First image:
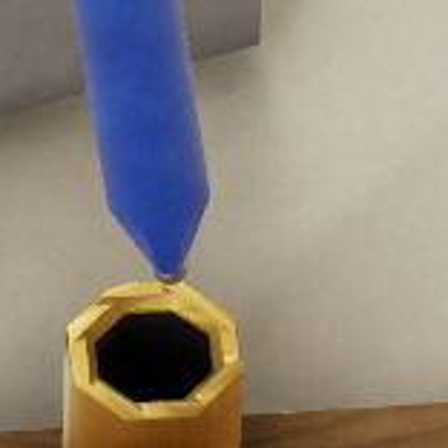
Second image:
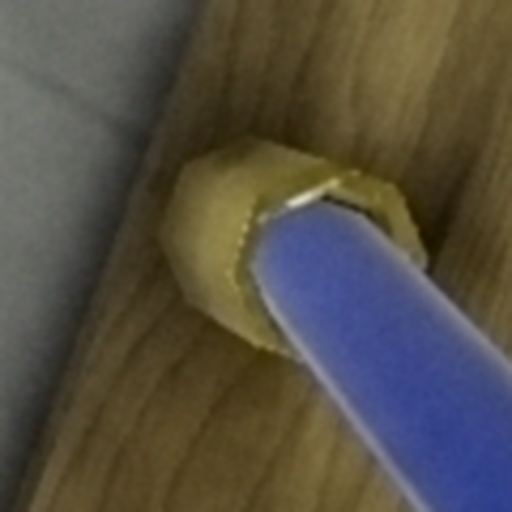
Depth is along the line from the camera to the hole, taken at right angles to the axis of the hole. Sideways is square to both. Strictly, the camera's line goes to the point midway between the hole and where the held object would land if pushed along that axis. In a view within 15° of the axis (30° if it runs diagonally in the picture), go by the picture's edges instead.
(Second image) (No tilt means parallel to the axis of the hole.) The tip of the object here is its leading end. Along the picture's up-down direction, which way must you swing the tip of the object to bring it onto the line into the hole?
Downward
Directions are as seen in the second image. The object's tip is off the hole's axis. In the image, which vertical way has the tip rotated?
Up
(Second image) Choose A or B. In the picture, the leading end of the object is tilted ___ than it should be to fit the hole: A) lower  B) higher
B
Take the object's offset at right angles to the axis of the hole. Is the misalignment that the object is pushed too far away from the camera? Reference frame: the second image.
No
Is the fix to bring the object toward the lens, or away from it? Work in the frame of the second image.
Away from the lens, 6.6 mm.
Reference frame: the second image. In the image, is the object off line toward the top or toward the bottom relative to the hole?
Toward the top
